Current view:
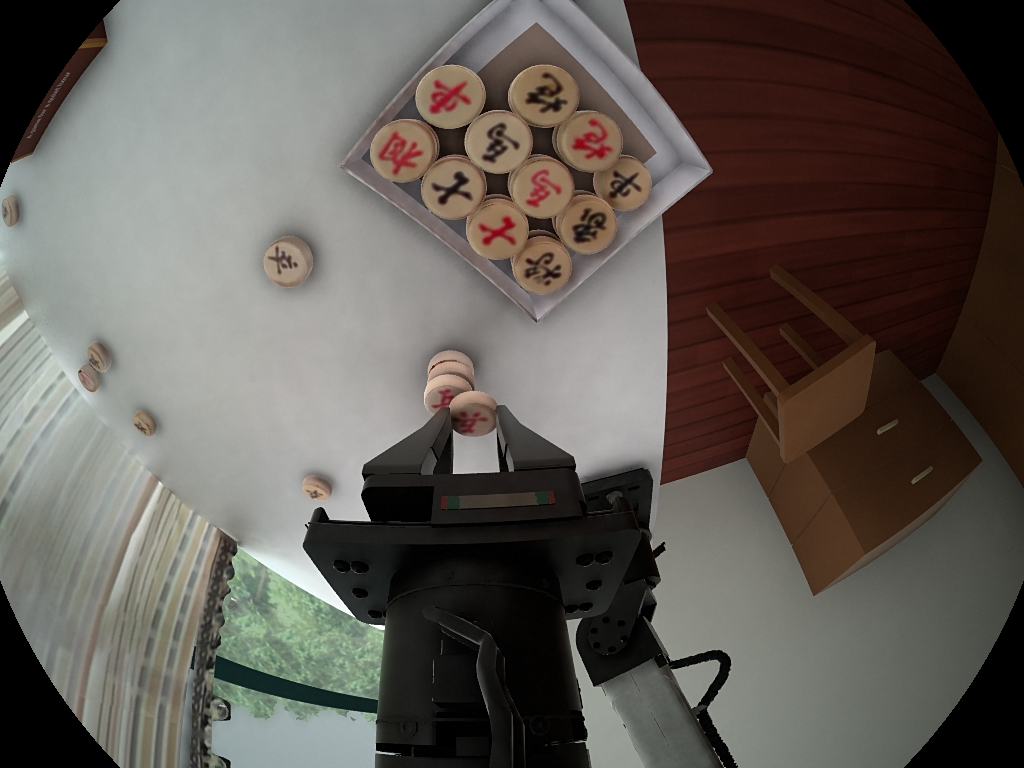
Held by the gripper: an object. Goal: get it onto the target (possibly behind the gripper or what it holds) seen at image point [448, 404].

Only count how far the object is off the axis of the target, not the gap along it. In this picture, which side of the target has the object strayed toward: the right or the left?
It has strayed toward the right.

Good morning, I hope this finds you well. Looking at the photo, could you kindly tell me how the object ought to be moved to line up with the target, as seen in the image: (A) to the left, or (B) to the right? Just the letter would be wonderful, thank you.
A
